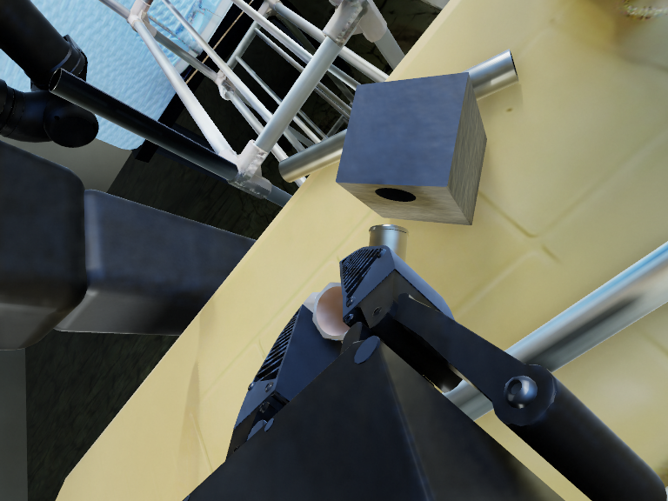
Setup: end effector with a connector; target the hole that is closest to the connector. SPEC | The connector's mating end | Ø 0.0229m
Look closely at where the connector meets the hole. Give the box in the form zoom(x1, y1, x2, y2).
zoom(340, 170, 440, 270)
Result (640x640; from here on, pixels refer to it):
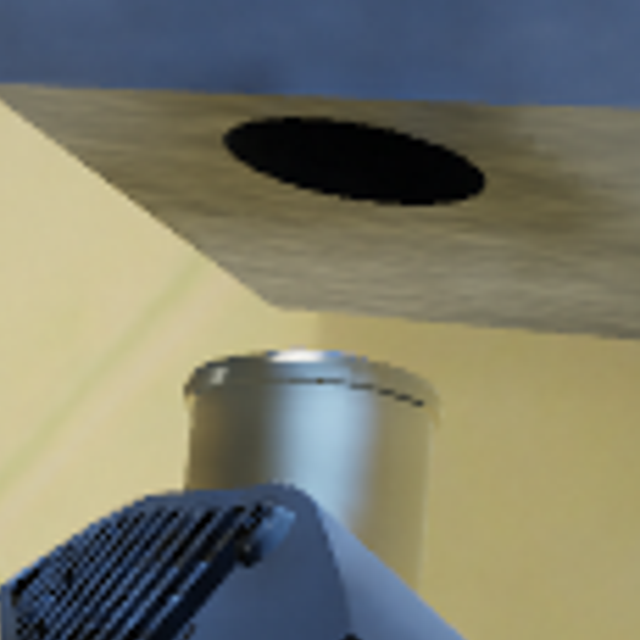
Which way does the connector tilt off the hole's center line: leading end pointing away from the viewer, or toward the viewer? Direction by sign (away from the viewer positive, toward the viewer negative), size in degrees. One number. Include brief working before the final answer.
If it were straight, the connector would be seen about 78° from end-on
It's seen about 73° from end-on
Its rear end leans 78 - 73 = 5° toward the viewer, so its leading end points away from the viewer
Answer: 5
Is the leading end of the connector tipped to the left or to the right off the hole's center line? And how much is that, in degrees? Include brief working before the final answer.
Leading end at (316, 361)
10 mm back along its center line: (307, 470)
If it were straight, that would be at (294, 470)
The difference has a component of 12.5 px to the right
At about 11.46 px/mm, that's 12.5 / 11.46 = 1.1 mm
Its rear end leans asin(1.1 / 10) = 6° that way, so its leading end points to the left
Answer: left, 6 degrees
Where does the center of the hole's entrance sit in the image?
(353, 163)
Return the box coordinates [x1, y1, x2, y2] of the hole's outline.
[224, 117, 485, 205]
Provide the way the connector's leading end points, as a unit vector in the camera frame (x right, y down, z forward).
[0.11, -0.97, 0.21]
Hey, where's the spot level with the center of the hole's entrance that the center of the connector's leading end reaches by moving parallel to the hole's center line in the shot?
(356, 161)
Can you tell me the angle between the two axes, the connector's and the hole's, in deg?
8 degrees
